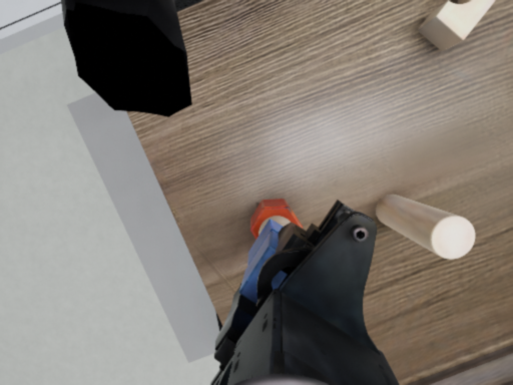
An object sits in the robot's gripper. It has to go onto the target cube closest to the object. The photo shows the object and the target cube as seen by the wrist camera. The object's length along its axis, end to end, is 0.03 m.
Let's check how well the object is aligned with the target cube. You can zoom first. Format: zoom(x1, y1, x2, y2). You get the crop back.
zoom(210, 200, 340, 330)
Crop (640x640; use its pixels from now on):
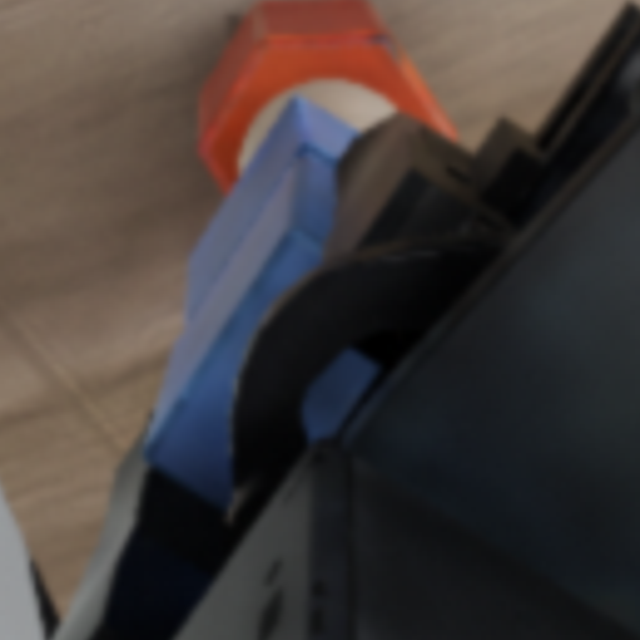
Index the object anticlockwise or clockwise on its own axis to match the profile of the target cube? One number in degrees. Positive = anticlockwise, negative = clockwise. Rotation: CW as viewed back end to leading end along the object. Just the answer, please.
0
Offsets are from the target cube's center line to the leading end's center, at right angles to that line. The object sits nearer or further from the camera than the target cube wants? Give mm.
Nearer, 2 mm.
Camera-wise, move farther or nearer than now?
Farther
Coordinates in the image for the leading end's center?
[338, 316]
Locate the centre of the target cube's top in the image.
[337, 294]
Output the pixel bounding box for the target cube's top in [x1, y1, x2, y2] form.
[179, 138, 497, 446]
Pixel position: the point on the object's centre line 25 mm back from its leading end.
[338, 402]
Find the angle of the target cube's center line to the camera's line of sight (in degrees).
20°
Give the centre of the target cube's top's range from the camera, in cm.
19.7 cm
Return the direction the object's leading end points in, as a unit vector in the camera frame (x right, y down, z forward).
[0.07, -0.12, 0.99]
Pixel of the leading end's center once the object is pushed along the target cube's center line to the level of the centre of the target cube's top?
[331, 282]
